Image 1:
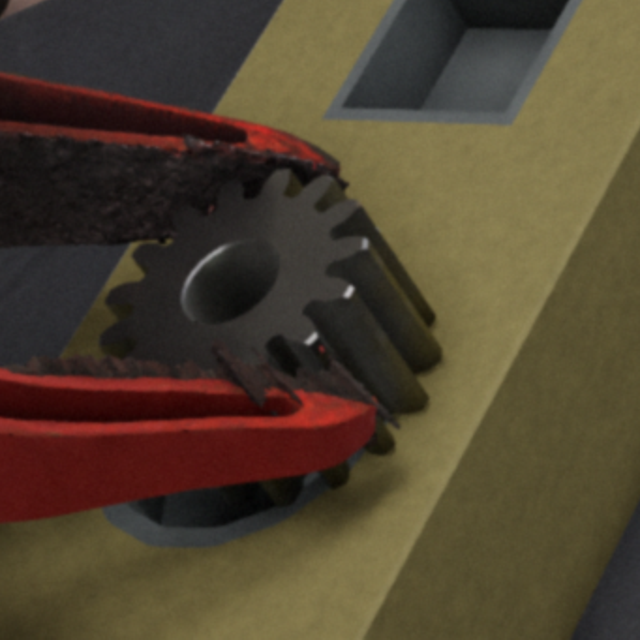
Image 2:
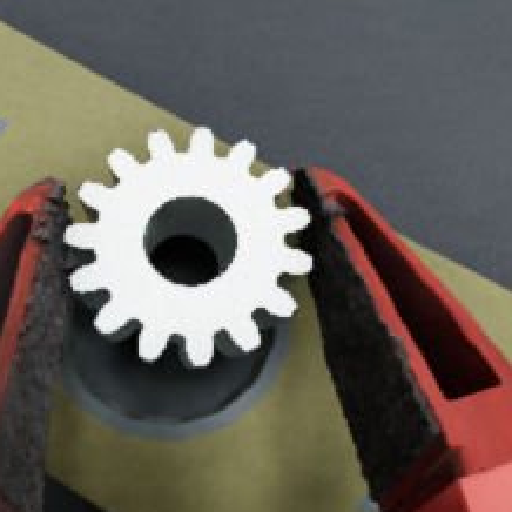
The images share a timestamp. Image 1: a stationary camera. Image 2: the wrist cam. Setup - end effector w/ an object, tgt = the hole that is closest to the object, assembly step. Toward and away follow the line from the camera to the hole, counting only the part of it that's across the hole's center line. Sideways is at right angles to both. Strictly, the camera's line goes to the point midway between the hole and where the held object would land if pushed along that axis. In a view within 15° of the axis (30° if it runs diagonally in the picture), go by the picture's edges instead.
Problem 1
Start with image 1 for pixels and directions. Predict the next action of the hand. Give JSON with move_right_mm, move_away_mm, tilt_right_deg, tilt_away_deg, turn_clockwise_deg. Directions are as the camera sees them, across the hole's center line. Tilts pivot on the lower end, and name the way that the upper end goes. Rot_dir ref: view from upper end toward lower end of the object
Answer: {"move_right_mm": -8.5, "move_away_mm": 7.0, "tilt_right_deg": 0, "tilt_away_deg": 1, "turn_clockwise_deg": 0}
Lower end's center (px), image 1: (311, 392)
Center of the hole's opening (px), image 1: (248, 406)
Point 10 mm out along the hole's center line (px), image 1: (216, 362)
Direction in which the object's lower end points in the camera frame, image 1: [0.42, 0.65, 0.63]
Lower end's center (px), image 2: (183, 268)
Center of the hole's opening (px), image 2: (167, 318)
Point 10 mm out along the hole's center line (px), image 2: (167, 313)
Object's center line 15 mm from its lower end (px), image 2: (187, 253)
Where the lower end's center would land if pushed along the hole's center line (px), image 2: (183, 269)
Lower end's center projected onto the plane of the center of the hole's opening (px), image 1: (313, 395)

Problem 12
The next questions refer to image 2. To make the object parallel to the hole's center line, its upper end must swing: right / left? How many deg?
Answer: 1.5° left

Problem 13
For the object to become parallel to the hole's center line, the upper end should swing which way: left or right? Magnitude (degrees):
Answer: 1.5° left
